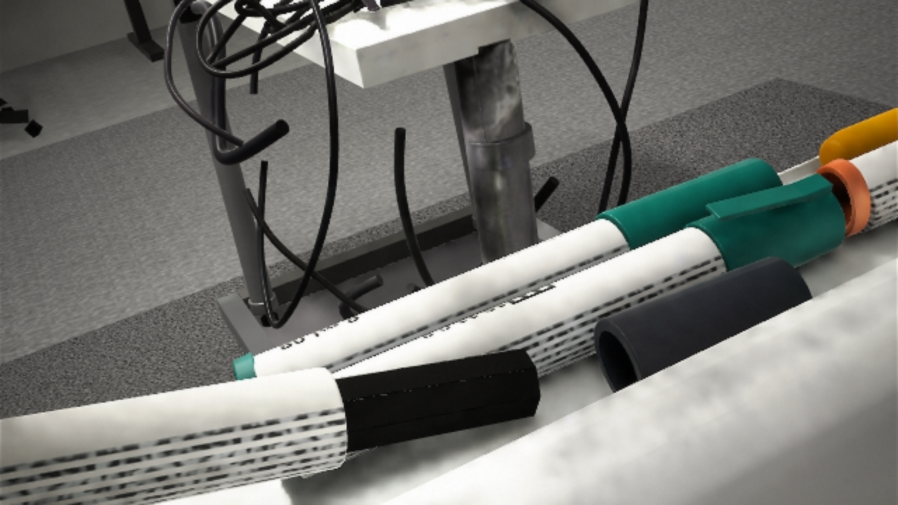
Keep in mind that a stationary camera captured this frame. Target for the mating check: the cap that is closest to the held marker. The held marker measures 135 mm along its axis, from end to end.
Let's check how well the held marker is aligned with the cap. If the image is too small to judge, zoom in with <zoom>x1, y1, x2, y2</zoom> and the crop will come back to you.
<zoom>290, 125, 670, 505</zoom>
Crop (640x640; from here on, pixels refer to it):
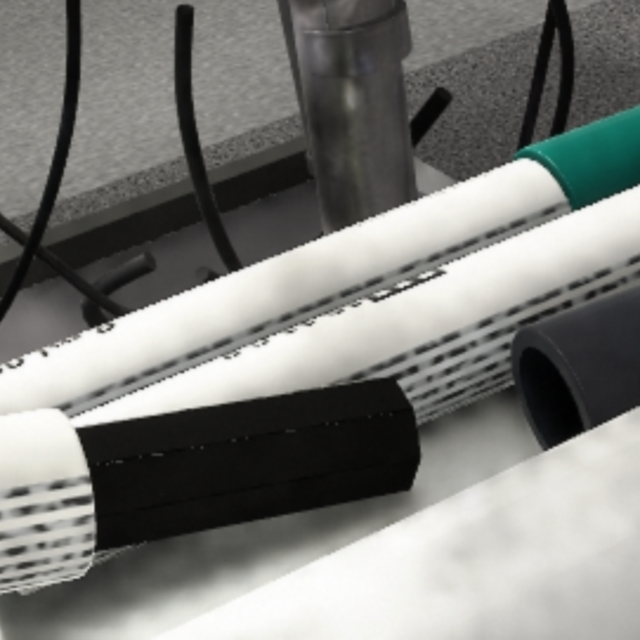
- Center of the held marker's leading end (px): [391, 433]
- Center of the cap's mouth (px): [554, 406]
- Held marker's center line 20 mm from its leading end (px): [229, 462]
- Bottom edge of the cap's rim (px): [581, 467]
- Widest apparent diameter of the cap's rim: 131 px
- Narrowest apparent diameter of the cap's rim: 46 px
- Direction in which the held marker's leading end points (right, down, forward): [0.91, -0.11, 0.40]
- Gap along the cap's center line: 0.0205 m
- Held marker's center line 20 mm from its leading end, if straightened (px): [230, 498]
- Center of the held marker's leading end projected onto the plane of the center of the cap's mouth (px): [548, 369]

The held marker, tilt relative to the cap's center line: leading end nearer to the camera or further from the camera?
Further

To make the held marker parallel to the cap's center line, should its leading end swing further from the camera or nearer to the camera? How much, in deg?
12° nearer

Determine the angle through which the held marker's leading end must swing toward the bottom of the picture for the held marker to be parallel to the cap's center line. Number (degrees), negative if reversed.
-10

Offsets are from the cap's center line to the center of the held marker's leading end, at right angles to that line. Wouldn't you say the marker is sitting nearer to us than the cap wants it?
Yes

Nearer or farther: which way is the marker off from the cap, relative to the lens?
Nearer
